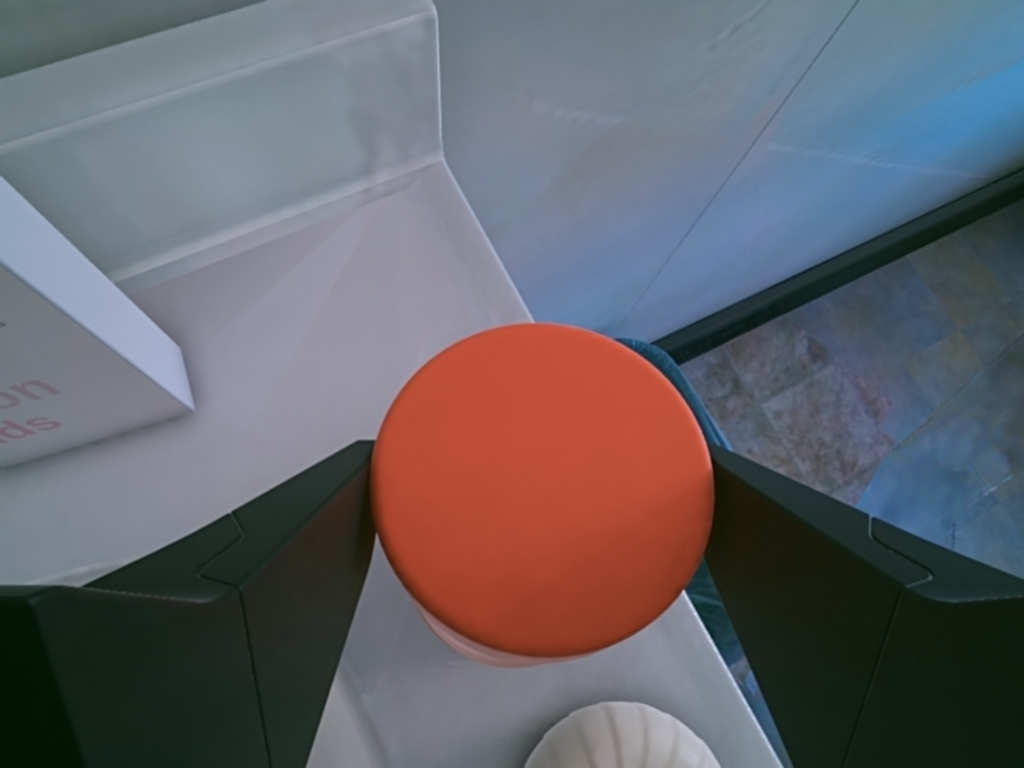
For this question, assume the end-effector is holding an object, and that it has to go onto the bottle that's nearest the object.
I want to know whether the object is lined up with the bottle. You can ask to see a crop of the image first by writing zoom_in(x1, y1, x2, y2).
zoom_in(260, 268, 760, 768)
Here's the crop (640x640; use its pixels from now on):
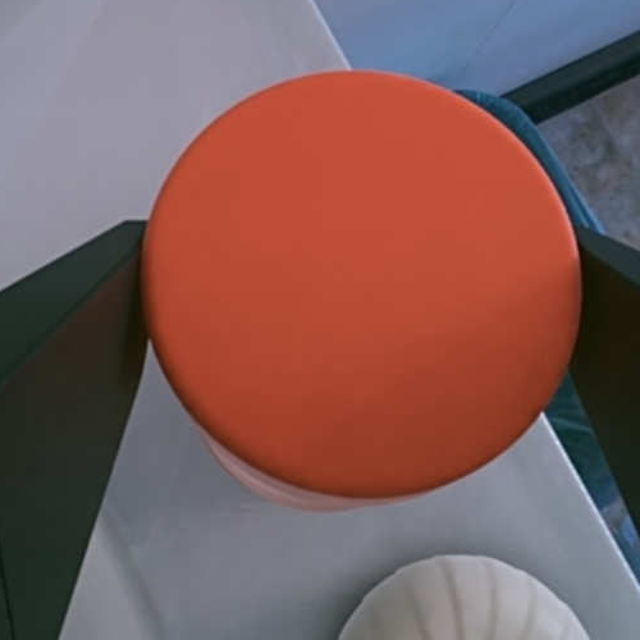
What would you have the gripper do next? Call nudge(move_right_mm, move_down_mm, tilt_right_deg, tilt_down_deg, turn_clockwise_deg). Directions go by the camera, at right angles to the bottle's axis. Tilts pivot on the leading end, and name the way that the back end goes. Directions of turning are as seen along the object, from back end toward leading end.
nudge(-0.3, 9.5, 4, 10, 0)
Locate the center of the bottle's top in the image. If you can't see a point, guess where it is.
(326, 365)
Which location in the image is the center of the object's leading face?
(352, 294)
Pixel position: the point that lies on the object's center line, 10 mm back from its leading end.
(358, 273)
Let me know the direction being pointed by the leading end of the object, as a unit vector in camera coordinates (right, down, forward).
[-0.04, 0.44, 0.90]
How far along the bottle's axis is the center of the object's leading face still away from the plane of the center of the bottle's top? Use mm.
Unclear from nearly end-on: about 28 to 44 mm. A look from the side would help.
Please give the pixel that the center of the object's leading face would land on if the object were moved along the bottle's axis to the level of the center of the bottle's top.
(328, 311)
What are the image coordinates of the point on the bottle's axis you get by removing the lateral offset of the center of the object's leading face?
(351, 362)
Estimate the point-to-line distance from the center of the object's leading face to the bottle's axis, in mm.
9.5
